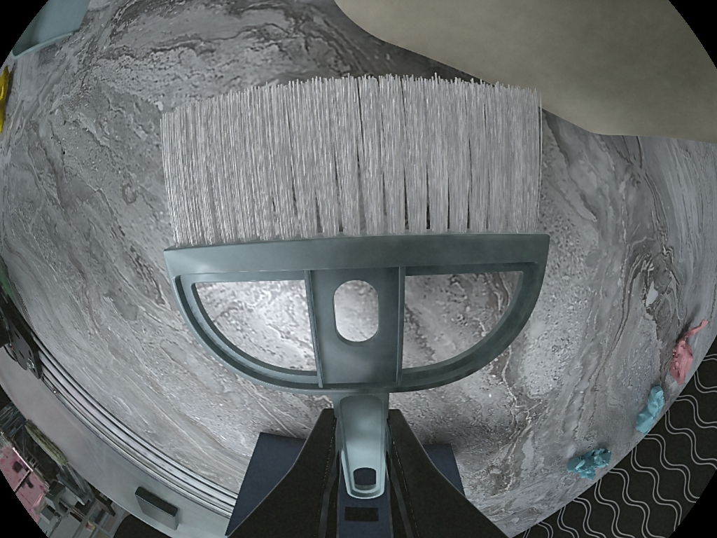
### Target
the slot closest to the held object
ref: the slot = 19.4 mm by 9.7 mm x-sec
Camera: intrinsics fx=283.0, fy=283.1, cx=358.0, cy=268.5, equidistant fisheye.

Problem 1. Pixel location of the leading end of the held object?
(366, 492)

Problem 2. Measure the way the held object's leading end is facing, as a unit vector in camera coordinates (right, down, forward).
[0.05, 0.94, 0.33]

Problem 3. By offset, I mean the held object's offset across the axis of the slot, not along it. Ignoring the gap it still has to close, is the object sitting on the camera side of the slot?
Yes

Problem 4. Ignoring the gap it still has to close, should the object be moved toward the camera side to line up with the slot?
No

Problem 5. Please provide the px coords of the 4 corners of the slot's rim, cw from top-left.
(345, 506), (378, 507), (378, 521), (344, 520)

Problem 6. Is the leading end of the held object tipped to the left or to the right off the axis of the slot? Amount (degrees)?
Right, 6.9°

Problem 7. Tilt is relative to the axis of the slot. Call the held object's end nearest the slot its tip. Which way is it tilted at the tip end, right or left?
right

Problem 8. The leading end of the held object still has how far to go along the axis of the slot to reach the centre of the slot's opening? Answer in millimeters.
34.3 mm

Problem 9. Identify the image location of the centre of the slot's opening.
(361, 514)

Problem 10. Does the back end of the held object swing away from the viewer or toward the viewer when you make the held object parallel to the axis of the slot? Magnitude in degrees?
Away, 3.0°

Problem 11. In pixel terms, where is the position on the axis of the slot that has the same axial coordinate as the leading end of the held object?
(367, 489)
